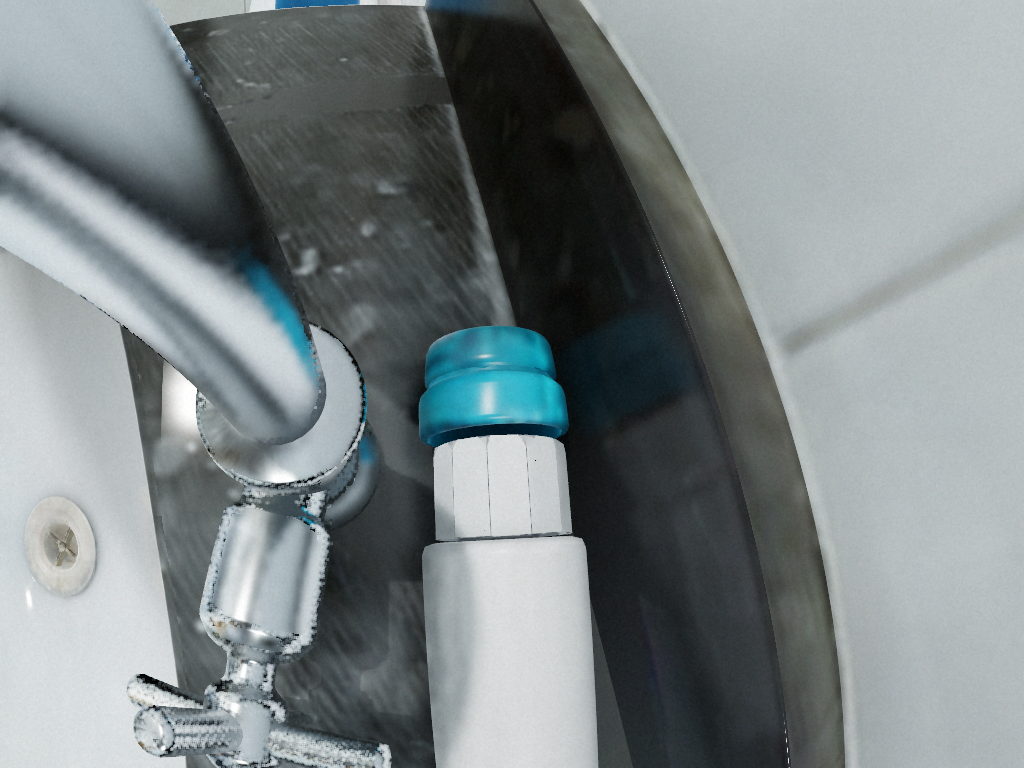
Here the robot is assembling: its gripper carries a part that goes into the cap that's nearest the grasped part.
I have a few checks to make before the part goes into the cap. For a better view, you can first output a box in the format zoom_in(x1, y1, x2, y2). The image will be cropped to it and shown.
zoom_in(270, 248, 790, 768)
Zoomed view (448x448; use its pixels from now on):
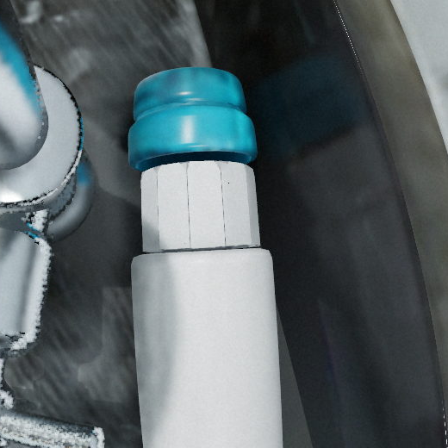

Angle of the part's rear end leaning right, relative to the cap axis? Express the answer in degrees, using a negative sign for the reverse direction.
-1

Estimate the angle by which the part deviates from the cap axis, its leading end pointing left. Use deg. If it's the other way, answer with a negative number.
-1

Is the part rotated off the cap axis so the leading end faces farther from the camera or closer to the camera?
Farther

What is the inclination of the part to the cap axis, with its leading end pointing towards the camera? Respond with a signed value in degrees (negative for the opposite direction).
-3

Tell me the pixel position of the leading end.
(196, 174)

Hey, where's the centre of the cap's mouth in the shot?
(193, 163)

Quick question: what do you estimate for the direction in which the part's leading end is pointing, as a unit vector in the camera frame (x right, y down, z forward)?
[-0.06, -0.94, 0.35]

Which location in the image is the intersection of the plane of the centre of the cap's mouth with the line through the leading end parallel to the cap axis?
(195, 162)

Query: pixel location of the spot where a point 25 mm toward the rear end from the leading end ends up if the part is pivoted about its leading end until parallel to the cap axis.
(203, 259)
